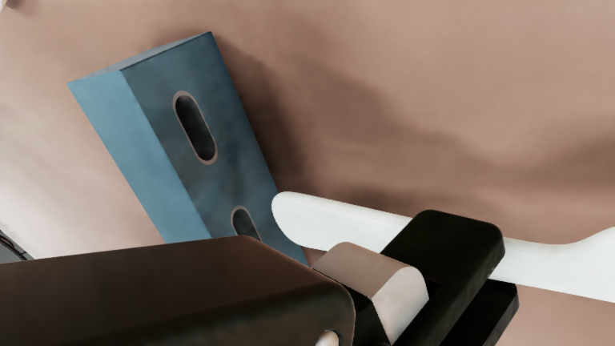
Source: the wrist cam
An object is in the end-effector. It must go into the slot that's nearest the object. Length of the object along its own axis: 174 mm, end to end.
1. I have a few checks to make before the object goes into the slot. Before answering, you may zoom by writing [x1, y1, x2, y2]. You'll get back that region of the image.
[210, 90, 450, 330]
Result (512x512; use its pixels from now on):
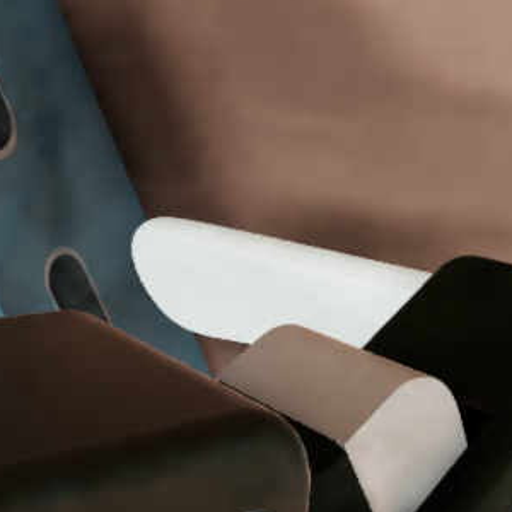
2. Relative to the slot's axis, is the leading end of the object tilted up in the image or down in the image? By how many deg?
up, 1°
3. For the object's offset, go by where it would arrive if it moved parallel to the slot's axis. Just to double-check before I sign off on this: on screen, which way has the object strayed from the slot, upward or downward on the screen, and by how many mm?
Upward, 9.6 mm
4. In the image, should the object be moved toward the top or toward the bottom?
Bottom
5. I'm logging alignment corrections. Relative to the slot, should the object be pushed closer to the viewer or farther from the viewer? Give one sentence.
It should be pushed farther from the viewer.
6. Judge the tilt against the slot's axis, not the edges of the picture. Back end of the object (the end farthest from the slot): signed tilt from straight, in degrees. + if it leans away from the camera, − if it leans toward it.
-6°
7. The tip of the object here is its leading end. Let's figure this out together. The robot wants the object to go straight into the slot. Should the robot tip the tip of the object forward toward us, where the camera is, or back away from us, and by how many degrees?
Forward toward us, 6 degrees.
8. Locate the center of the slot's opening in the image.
[81, 309]
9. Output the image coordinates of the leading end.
[143, 269]
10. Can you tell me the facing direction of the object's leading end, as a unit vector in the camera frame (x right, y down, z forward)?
[-0.71, -0.05, 0.70]
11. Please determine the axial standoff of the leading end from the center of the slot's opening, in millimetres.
17.7 mm
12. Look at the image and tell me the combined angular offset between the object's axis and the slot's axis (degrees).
6°
